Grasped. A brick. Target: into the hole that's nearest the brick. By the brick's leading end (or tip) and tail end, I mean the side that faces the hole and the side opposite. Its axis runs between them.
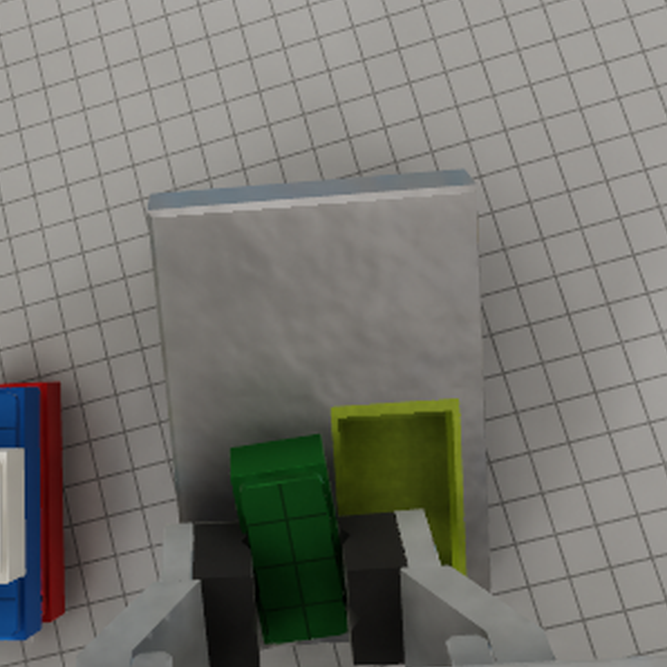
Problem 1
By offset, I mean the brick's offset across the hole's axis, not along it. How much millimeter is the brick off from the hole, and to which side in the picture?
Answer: 19.1 mm to the left
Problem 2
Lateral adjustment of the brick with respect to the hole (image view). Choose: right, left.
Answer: Right
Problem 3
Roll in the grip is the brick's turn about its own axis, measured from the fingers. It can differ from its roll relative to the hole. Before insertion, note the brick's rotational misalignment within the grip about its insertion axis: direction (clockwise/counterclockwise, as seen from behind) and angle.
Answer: Counterclockwise, 6°
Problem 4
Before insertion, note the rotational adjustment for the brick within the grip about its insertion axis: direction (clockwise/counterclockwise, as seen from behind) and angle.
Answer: Clockwise, 6°
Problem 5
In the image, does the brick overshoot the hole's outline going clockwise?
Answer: No.
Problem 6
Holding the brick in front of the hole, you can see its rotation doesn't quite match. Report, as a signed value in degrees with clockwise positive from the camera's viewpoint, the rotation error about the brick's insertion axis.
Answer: -6 degrees
